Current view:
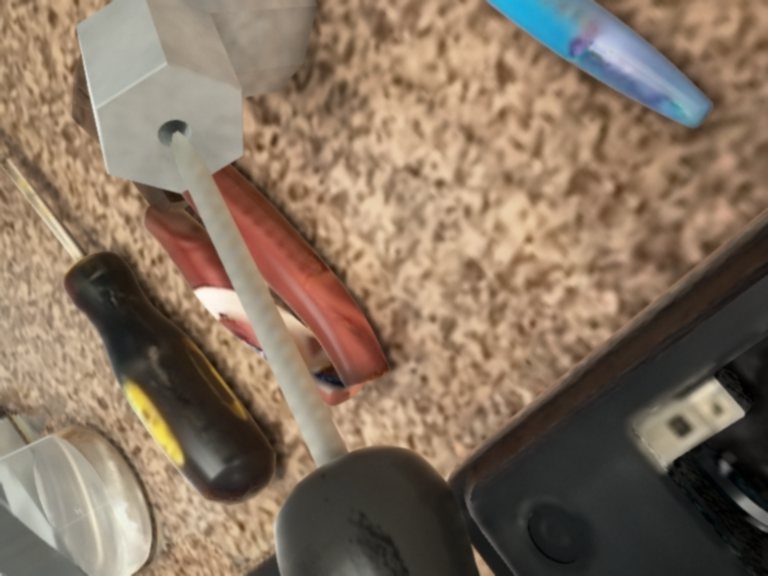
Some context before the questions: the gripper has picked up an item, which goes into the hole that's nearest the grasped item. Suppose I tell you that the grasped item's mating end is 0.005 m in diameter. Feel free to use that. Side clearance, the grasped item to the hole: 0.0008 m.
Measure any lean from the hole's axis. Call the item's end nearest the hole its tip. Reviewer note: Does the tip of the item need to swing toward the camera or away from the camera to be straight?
The tip needs to swing 3.8° away from the camera.

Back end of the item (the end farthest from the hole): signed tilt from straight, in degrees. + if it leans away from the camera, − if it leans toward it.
3.8°

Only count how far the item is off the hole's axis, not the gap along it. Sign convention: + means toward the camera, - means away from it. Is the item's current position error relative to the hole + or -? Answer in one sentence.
The error is +.

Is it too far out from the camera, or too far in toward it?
Too far in toward the camera, 3.6 mm.

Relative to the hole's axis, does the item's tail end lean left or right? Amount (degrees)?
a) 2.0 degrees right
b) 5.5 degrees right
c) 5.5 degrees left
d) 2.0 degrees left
b

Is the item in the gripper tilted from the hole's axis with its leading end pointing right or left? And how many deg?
Left, 5.5 degrees

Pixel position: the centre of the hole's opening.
[174, 133]

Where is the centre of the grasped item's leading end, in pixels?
[176, 133]

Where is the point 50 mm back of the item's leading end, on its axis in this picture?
[271, 329]

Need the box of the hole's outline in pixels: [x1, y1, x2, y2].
[157, 119, 191, 147]

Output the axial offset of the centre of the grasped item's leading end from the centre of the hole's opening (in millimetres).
4.8 mm

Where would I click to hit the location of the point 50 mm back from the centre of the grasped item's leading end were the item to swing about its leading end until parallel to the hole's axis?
[238, 328]

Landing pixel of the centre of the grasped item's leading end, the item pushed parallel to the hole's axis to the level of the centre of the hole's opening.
[171, 118]

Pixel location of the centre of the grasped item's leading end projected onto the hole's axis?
[179, 148]
